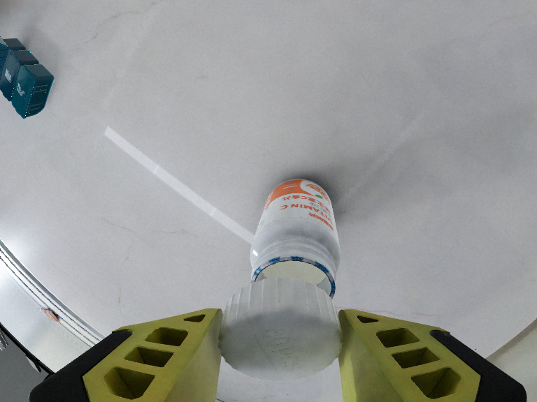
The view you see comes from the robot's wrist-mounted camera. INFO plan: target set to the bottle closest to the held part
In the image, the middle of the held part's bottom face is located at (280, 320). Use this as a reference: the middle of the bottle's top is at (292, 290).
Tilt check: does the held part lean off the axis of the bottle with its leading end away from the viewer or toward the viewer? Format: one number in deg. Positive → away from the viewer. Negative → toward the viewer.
5
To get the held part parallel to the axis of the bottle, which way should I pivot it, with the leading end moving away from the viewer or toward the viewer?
Toward
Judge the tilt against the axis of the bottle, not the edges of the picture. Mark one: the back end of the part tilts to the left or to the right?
right
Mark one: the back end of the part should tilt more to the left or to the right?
left
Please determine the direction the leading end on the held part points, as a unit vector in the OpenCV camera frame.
[0.02, -0.35, 0.94]
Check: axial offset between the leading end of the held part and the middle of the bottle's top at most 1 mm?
No
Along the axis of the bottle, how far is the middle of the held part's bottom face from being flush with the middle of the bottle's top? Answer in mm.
16.0 mm
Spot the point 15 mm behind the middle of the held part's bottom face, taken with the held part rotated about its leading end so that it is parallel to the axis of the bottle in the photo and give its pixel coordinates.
(275, 353)
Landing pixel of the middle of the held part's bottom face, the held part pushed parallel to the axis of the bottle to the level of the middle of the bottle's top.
(283, 291)
